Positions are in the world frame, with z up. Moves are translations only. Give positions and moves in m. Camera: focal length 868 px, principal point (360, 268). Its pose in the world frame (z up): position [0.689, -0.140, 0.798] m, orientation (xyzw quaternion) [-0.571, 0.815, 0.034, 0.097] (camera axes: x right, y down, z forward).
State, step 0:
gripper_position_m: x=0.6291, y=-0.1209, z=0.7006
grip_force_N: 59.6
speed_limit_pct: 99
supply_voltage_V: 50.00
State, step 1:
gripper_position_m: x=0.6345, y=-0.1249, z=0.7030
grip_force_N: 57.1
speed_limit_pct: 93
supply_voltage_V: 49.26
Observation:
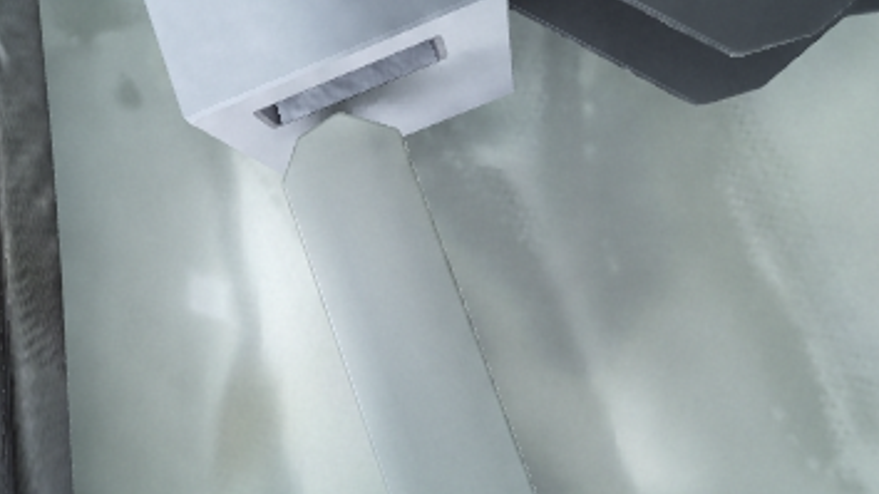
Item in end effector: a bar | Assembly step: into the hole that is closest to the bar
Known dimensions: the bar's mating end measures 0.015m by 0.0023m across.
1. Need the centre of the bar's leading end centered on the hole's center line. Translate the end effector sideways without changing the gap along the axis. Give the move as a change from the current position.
x=0.0000, y=-0.0047, z=0.0031
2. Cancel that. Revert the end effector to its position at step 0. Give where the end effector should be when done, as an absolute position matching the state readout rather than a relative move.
x=0.6291, y=-0.1209, z=0.7006
